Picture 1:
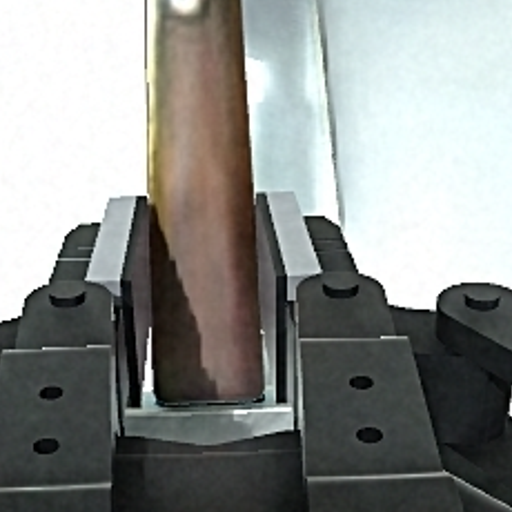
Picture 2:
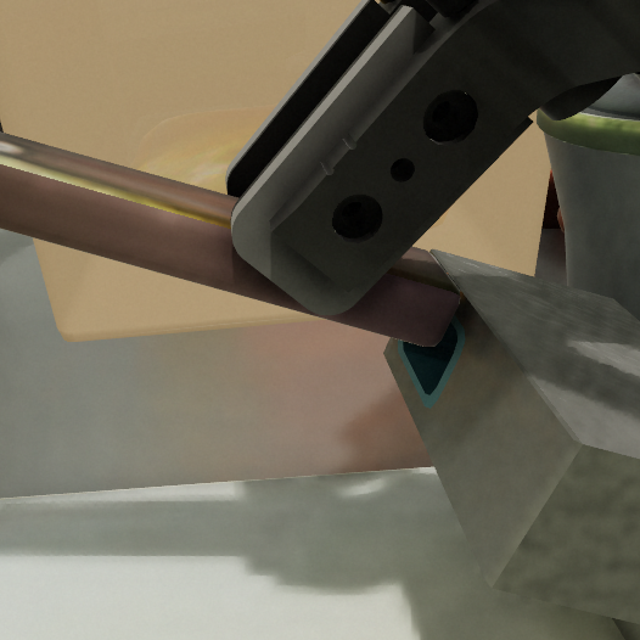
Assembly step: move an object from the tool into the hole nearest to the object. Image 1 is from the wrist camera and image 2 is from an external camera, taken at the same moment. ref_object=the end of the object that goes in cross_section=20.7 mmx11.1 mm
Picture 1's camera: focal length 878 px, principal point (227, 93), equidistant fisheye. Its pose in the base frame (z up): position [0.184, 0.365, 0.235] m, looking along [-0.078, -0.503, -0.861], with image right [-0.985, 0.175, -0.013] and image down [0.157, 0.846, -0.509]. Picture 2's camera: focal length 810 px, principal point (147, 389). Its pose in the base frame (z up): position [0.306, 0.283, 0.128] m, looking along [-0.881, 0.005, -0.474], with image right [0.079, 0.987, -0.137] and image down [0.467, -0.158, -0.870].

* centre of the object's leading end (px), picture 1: (209, 399)
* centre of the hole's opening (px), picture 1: (210, 399)
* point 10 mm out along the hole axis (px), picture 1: (207, 349)
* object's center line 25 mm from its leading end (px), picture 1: (204, 268)
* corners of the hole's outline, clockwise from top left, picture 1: (157, 394), (263, 390), (266, 402), (152, 407)
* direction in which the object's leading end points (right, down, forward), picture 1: [0.04, 0.99, -0.13]
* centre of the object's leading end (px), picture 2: (438, 300)
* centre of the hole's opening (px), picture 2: (428, 341)
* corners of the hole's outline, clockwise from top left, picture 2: (427, 286), (461, 337), (429, 401), (400, 344)
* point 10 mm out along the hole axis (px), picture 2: (372, 326)
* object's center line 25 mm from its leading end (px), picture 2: (295, 260)
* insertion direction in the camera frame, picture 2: [0.97, 0.25, 0.08]
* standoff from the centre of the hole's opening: 0.001 m
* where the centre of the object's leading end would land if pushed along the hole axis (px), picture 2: (446, 302)
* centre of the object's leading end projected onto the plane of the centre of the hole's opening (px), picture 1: (209, 407)
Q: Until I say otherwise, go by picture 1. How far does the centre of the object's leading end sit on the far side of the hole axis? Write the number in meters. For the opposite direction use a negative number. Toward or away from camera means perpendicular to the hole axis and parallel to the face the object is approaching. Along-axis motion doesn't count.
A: -0.007
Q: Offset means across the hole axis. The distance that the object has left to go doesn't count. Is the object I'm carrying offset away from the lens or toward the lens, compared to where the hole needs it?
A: It's offset toward the lens.
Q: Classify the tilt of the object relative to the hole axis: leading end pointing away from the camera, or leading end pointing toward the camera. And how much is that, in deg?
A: 0°
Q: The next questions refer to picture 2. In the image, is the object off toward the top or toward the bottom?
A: Top
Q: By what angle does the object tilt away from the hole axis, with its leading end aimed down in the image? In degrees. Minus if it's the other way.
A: 0
